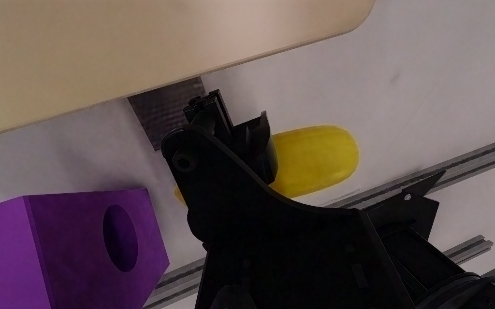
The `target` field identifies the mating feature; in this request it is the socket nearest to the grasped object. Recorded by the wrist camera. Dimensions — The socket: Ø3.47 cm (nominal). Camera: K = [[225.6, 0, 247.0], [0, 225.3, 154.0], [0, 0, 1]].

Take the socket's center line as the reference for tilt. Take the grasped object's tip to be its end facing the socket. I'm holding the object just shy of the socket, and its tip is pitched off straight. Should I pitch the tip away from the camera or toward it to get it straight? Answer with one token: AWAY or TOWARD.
TOWARD
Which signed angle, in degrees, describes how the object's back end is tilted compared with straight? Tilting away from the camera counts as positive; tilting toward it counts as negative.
-17°
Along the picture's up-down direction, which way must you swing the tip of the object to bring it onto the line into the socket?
Downward
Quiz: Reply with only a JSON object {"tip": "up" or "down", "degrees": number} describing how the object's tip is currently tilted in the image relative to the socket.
{"tip": "up", "degrees": 5}
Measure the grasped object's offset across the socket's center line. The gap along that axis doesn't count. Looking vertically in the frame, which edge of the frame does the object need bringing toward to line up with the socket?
The bottom edge
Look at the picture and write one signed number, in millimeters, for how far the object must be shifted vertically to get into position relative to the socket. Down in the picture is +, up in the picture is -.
+12.3 mm
